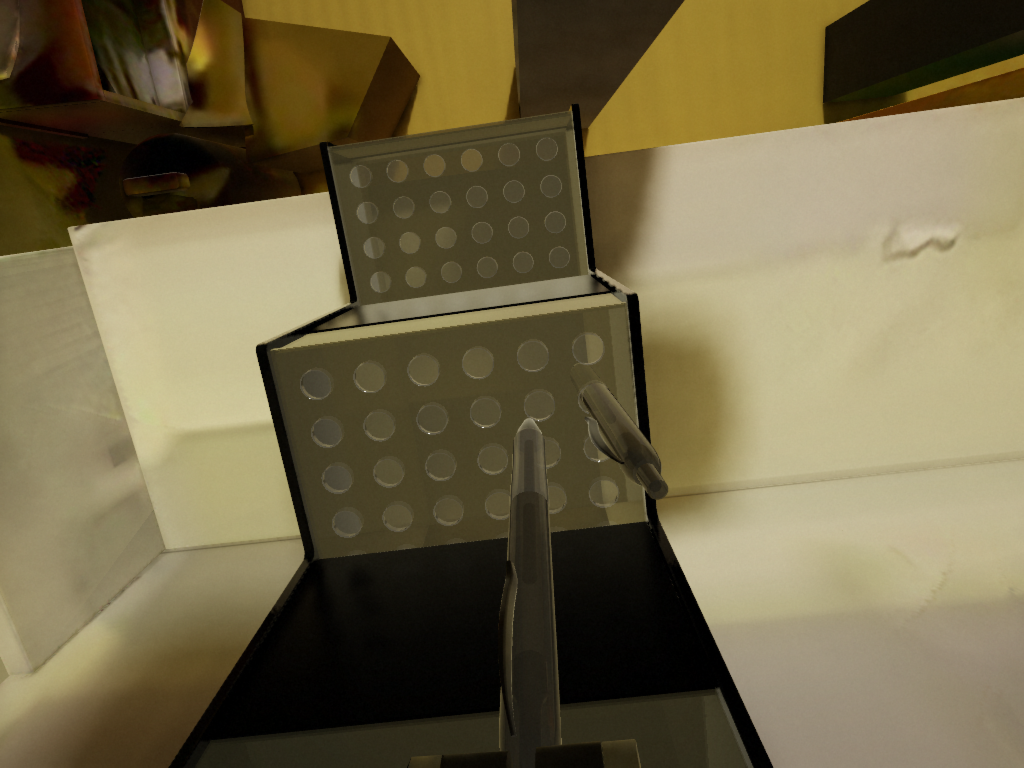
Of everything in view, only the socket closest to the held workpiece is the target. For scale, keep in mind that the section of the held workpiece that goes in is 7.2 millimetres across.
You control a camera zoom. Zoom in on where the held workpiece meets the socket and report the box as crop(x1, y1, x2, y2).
crop(460, 380, 560, 480)
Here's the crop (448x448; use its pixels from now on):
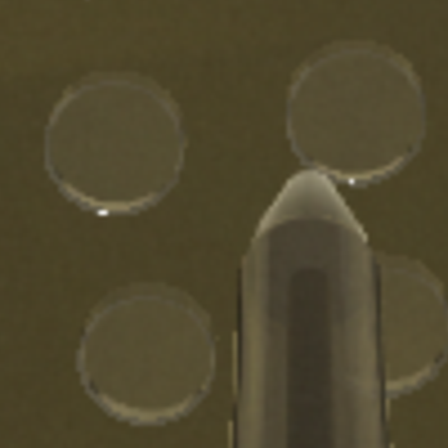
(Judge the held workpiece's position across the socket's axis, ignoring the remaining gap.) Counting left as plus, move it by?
-4.0 mm
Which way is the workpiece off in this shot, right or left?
It's off to the left.
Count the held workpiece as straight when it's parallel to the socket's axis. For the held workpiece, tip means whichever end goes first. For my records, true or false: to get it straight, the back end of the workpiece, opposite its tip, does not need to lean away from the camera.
True
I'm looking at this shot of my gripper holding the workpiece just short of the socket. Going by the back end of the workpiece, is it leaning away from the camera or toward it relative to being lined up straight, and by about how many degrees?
Away from the camera, 6°
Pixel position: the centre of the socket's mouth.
(355, 118)
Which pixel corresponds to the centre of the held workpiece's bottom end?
(309, 187)
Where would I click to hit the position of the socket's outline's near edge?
(352, 55)
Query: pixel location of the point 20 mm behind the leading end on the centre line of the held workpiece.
(310, 305)
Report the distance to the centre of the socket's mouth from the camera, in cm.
23.2 cm
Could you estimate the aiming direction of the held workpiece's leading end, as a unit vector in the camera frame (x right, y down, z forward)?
[0.02, -0.36, 0.93]
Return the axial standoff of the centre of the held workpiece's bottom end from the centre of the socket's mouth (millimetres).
15.9 mm
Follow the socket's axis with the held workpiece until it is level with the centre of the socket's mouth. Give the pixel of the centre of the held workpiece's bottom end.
(308, 125)
